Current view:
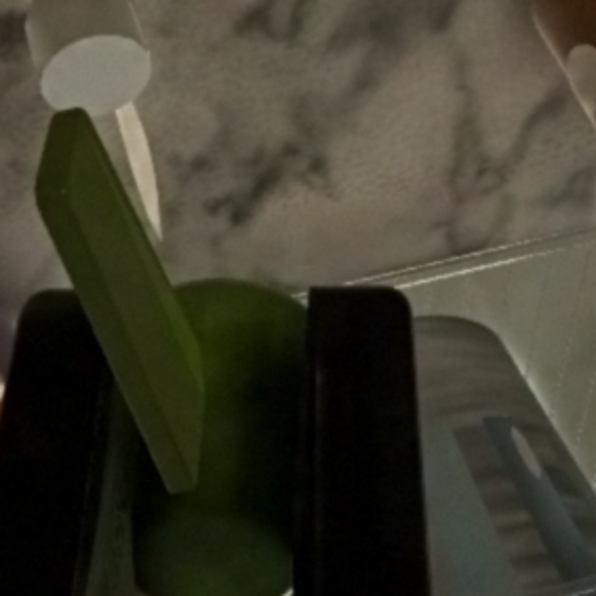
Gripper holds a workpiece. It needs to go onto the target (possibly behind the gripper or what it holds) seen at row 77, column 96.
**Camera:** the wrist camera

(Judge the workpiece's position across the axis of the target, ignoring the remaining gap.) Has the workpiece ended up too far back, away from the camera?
Yes

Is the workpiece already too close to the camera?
No

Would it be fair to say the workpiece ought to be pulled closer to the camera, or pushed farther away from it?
pulled

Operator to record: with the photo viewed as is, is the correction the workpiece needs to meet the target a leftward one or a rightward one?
Leftward

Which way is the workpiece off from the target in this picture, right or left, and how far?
Right, 3.5 mm

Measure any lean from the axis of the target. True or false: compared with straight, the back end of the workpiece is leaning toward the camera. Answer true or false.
true

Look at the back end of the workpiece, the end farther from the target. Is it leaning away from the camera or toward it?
Toward it

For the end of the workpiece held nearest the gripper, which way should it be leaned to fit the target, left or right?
right

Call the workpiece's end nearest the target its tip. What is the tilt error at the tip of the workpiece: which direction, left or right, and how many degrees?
Right, 16.0°

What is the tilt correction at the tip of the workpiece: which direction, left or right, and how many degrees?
Left, 16.0°
